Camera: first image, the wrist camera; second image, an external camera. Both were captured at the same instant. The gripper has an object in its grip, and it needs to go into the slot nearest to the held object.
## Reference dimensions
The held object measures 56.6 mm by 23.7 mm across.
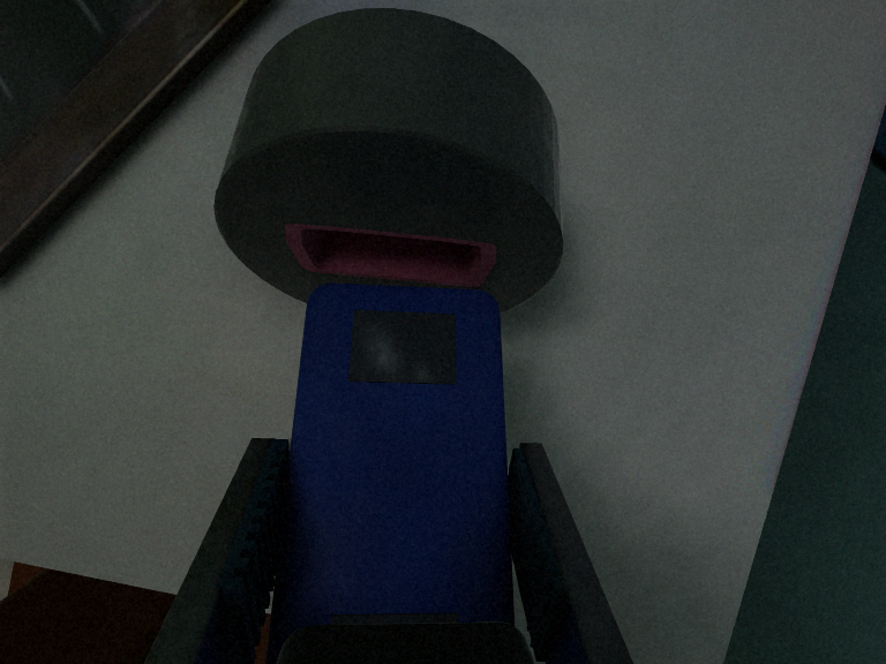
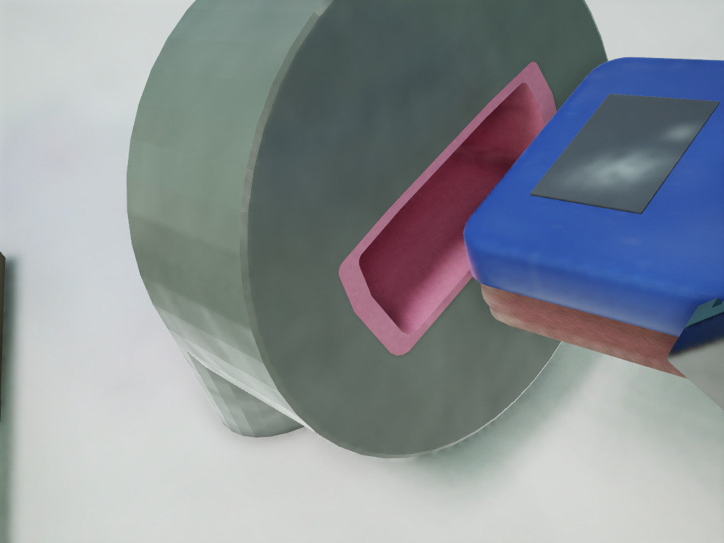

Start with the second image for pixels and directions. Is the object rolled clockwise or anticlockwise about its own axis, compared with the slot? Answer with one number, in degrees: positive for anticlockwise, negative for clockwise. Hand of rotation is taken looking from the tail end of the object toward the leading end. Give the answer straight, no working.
-1

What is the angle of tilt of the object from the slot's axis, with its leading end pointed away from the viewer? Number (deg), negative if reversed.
-4

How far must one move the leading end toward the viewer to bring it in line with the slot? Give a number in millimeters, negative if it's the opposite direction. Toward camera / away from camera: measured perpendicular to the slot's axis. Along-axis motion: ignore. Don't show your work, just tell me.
0

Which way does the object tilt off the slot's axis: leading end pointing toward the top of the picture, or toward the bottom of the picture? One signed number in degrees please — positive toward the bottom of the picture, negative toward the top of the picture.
2

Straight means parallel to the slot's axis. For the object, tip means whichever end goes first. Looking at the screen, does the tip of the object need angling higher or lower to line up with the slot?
Higher

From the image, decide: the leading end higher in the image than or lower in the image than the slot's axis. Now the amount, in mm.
higher, 8 mm

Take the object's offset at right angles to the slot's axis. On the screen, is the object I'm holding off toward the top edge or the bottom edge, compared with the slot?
top
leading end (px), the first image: [405, 297]
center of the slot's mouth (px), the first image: [392, 257]
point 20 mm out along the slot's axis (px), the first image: [385, 312]
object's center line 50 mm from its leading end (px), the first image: [399, 465]
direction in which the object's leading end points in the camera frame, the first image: [0.00, -0.93, 0.37]
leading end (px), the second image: [540, 185]
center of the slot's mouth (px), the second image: [466, 208]
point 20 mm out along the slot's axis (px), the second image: [544, 226]
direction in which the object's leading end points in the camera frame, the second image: [-0.70, -0.20, 0.68]
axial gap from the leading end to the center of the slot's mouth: 17 mm
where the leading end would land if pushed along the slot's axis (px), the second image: [475, 172]
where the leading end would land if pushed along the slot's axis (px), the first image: [410, 251]

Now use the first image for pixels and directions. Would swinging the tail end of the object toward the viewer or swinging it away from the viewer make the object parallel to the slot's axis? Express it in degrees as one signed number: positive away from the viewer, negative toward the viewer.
-1
